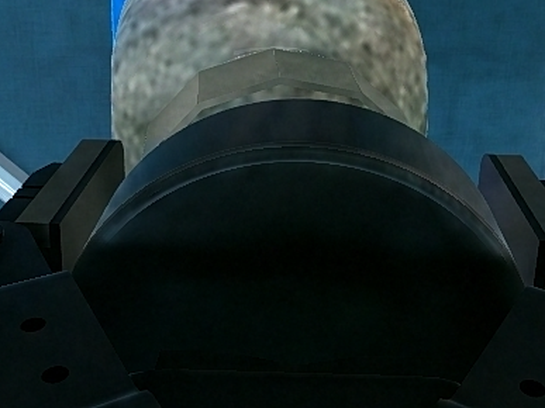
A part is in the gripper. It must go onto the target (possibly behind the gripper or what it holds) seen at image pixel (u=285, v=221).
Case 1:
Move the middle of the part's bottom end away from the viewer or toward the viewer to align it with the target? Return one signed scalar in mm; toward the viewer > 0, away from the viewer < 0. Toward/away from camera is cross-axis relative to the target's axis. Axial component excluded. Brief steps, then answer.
Leading end at (299, 289), target at (285, 221)
Gap along the axis ≈ 25.3 mm
Pushed straight on, it lands at (283, 210)
Its miss has a component of 11.9 px toward the viewer
Scale that way ≈ 4.59 px/mm
Offset = 11.9 / 4.59 = 2.6 mm
So: -2.6
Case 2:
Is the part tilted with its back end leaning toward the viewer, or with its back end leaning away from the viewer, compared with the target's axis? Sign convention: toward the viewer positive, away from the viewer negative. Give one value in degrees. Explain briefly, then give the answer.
Leading end at (299, 289)
10 mm back along its center line: (297, 327)
If it were straight, that would be at (306, 330)
The difference has a component of 3.9 px toward the viewer
At about 5.58 px/mm, that's 3.9 / 5.58 = 0.7 mm
Its back end leans asin(0.7 / 10) = 4° that way, so its leading end points away from the viewer
So: 4
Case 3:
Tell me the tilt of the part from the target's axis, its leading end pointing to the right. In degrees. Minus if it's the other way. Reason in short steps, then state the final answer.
Leading end at (299, 289)
10 mm back along its center line: (297, 327)
If it were straight, that would be at (306, 330)
The difference has a component of 8.3 px to the left
At about 6.84 px/mm, that's 8.3 / 6.84 = 1.2 mm
Its back end leans asin(1.2 / 10) = 7° that way, so its leading end points to the right
So: 7
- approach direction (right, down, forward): [-0.15, -0.33, 0.93]
